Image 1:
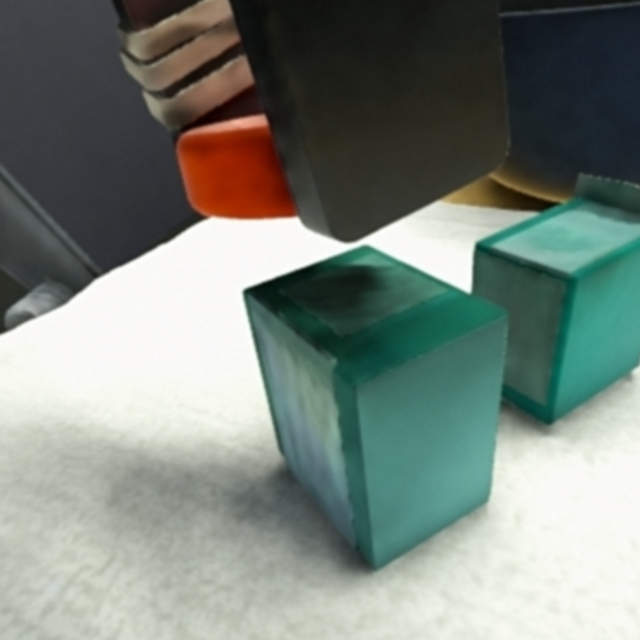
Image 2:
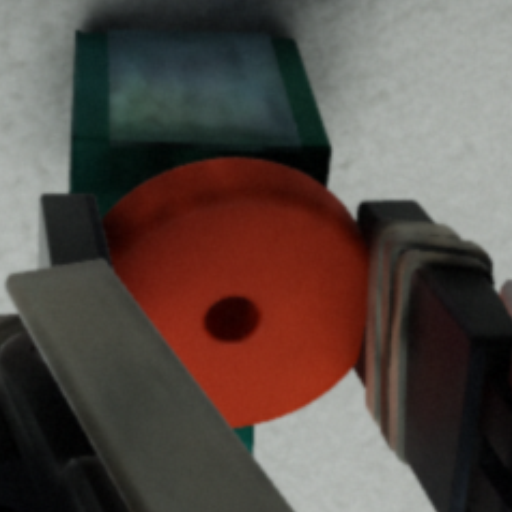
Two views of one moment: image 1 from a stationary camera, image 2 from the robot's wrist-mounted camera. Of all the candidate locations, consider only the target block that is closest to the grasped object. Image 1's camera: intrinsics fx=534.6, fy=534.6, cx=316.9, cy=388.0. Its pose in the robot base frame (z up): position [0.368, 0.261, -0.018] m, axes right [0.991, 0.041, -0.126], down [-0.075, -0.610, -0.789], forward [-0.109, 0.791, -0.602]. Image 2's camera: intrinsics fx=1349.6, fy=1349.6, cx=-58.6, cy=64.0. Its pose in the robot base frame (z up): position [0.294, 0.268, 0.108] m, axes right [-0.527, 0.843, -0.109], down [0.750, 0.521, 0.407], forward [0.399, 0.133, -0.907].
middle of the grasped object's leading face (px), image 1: [327, 188]
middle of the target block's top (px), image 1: [359, 293]
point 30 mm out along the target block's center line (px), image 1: [339, 64]
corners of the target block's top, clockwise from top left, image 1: [236, 284], [366, 237], [511, 305], [350, 380]
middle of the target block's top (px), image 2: [195, 226]
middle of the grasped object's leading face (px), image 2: [218, 274]
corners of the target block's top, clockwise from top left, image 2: [72, 137], [332, 146], [314, 311], [68, 299]
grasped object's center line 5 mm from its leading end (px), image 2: [226, 298]
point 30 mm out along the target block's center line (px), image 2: [211, 356]
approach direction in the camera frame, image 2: [0.11, -0.41, 0.91]
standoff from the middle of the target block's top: 16 mm
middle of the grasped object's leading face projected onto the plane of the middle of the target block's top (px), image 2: [209, 210]
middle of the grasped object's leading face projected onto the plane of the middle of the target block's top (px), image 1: [339, 295]
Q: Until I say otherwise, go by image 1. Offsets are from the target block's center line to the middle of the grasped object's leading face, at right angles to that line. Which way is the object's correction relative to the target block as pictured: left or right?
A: Right
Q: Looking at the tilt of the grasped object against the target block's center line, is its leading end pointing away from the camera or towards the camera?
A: towards
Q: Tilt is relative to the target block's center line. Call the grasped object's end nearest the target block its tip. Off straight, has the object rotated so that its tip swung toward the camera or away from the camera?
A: Toward the camera
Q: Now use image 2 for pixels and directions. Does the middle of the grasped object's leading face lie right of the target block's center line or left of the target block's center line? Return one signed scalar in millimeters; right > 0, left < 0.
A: 2
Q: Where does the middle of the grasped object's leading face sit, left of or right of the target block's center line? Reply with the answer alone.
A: right
